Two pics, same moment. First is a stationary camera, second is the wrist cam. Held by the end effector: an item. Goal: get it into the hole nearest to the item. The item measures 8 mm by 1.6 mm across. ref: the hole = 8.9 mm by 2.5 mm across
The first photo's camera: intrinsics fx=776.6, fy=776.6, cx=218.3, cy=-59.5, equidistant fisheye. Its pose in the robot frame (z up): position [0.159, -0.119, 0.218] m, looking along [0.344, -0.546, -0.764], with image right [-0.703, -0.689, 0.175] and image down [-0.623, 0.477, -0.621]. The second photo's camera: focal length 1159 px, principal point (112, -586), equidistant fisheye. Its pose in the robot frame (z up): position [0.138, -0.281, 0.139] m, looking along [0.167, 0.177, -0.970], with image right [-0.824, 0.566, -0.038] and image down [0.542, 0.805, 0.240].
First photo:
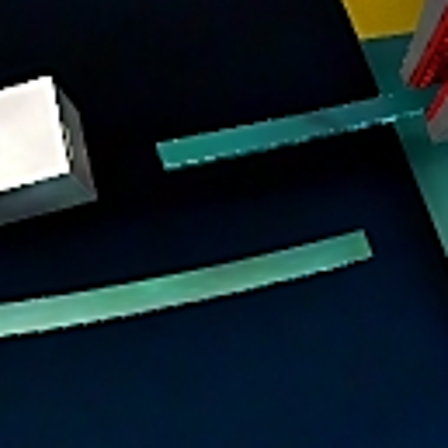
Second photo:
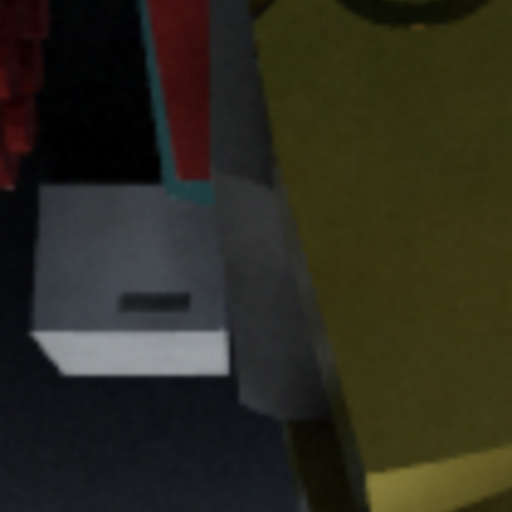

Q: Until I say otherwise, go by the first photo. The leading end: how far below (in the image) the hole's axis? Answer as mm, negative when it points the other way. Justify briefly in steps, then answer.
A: Leading end at (160, 157), hole at (68, 142)
Gap along the axis ≈ 18.8 mm
Pushed straight in, it lands at (84, 178)
Its miss has a component of 40.0 px toward the bottom of the picture
Scale that way ≈ 4.29 px/mm
Offset = 40.0 / 4.29 = 9.3 mm
Answer: +9.3
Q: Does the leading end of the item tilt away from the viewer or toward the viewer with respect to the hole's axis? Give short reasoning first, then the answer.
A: If it were straight, the item would be seen about 84° from end-on
It's seen about 104° from end-on
Its back end leans 104 - 84 = 20° away from the viewer, so its leading end points toward the viewer
Answer: toward
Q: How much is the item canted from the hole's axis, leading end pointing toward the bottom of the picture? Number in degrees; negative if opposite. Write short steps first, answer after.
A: Leading end at (160, 157)
50 mm back along its center line: (348, 117)
If it were straight, that would be at (364, 91)
The difference has a component of 22.1 px toward the bottom of the picture
At about 4.04 px/mm, that's 22.1 / 4.04 = 5.5 mm
Its back end leans asin(5.5 / 50) = 6° that way, so its leading end points toward the top of the picture
Answer: -6
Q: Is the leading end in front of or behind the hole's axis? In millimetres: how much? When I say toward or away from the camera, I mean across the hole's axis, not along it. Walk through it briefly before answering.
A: The first photo: leading end at (160, 157), hole at (68, 142)
The second photo: leading end at (199, 198), hole at (154, 302)
Let g be the gap along the axis, d the offset away from the first photo's camera, and s the offset downward in the first photo
s ≈ 9.3 mm
In the first photo it looks 19.5 mm out along the axis: 0.98 g + 0.21 d - 0.01 s = 19.5
In the second photo it looks 11.2 mm out along the axis: 0.25 g + 0.96 d + 0.14 s = 11.2
Solving: g = 18.8 mm, d = 5.4 mm
Answer: 5.4 mm behind
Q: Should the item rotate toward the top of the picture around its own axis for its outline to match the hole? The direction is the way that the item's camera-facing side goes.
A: no
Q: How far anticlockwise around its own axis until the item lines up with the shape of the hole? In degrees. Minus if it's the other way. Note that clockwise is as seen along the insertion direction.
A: +19
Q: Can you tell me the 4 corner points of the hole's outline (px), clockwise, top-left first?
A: (63, 122), (66, 126), (73, 161), (70, 157)
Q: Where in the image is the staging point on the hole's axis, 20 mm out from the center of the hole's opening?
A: (151, 117)
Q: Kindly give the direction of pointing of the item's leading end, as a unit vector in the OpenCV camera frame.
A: [-0.93, 0.10, -0.35]
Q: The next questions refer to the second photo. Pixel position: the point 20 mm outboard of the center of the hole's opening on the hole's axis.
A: (143, 263)
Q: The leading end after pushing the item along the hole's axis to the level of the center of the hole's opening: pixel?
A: (204, 241)
